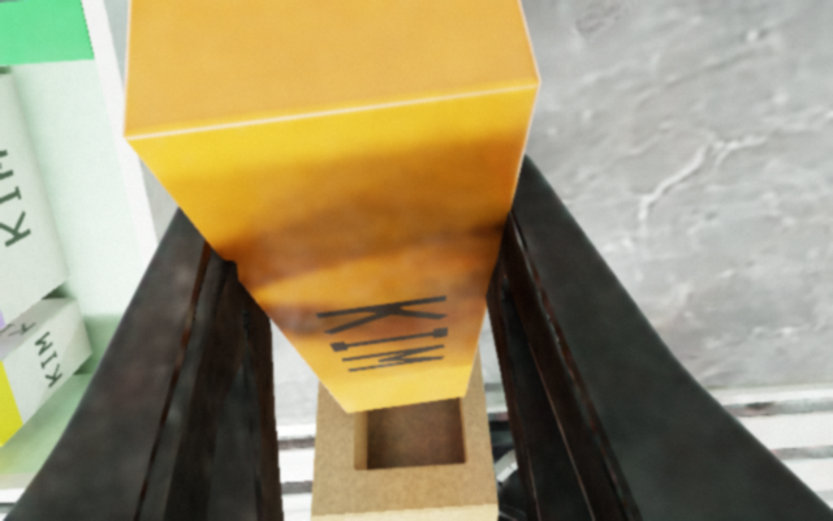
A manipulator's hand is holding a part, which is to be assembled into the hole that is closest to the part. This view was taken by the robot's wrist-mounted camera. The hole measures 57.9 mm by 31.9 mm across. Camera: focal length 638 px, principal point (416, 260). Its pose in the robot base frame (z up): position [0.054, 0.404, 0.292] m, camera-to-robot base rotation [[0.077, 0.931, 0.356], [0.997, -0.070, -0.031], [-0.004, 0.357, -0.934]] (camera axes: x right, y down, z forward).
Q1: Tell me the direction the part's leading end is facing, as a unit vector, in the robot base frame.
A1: [0.68, -0.03, -0.73]
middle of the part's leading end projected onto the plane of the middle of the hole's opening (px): (404, 369)

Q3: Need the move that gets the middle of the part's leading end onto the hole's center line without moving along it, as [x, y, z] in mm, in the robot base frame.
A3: [0.8, 0.7, 1.3]

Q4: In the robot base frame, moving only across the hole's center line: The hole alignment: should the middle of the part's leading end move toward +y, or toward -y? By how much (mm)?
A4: +y, 0.7 mm
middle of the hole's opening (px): (407, 374)
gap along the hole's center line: 38.6 mm
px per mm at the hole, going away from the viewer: 2.9

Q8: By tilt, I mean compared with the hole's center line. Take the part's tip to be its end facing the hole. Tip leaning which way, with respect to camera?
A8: Away from the camera.

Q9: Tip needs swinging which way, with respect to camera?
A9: Toward the camera.
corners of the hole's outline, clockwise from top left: (356, 300), (451, 293), (468, 463), (353, 470)
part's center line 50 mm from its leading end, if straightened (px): (367, 151)

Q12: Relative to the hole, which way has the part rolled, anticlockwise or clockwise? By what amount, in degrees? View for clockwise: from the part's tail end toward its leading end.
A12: anticlockwise, 4°
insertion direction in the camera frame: [0.07, 0.62, 0.78]

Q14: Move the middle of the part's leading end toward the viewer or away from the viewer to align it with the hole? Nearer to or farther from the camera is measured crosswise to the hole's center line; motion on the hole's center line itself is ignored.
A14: toward

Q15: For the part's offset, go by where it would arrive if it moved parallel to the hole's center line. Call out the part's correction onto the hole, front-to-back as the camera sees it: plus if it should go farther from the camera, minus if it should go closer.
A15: -1.6 mm
